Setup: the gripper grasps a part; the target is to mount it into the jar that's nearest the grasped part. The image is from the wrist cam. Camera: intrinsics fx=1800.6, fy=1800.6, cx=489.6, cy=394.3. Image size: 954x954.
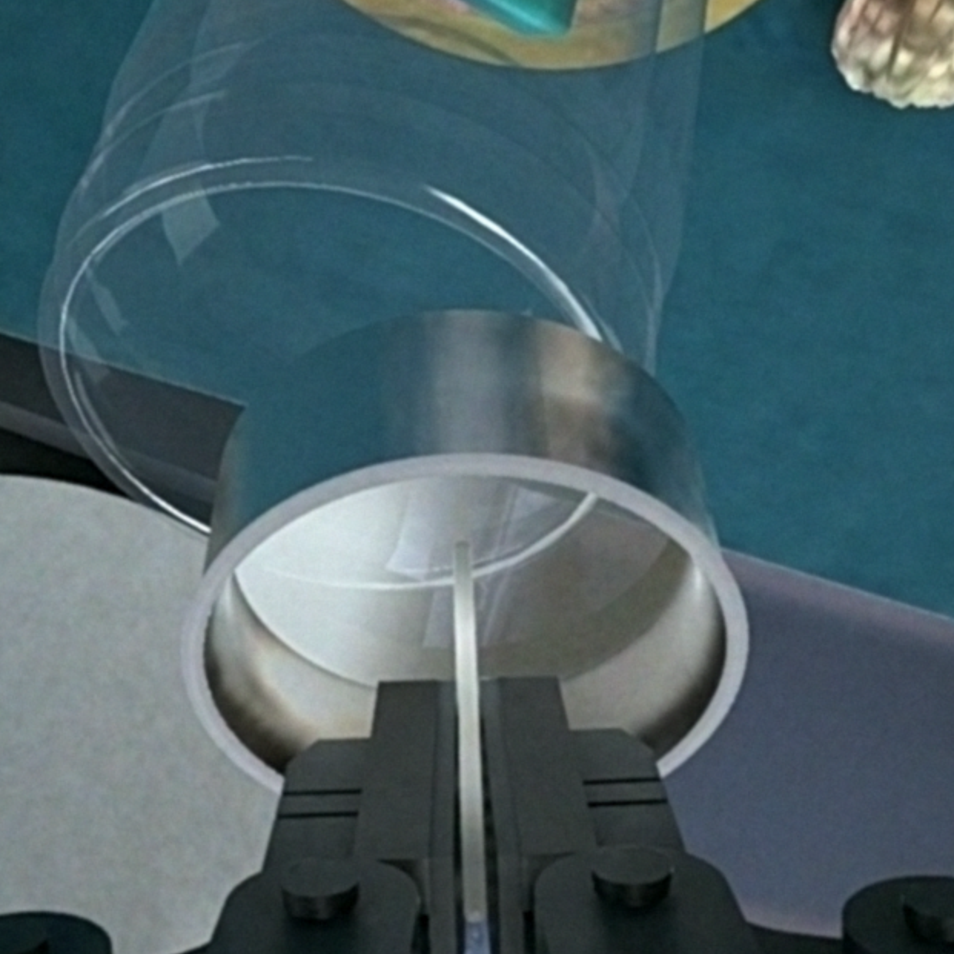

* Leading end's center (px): (460, 498)
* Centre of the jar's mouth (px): (332, 401)
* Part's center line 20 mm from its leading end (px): (465, 652)
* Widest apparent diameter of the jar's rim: 535 px
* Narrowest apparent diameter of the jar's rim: 369 px
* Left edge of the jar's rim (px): (68, 335)
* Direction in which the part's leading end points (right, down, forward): [-0.04, -0.65, 0.76]
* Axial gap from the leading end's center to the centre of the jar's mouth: 7.9 mm
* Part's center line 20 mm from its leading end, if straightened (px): (425, 661)
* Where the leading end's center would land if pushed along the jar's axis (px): (472, 440)
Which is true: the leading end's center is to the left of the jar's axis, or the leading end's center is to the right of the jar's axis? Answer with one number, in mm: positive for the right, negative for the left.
+14.7
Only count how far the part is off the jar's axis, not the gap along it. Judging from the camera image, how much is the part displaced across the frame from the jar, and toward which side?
14.7 mm toward the right
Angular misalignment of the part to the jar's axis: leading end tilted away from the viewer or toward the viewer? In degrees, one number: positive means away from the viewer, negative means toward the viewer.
+7
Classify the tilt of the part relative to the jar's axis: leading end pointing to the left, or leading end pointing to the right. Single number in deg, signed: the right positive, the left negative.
-9
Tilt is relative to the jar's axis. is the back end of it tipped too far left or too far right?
right
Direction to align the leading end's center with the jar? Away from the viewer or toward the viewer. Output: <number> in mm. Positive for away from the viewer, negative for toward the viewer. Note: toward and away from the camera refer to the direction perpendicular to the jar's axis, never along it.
-0.6
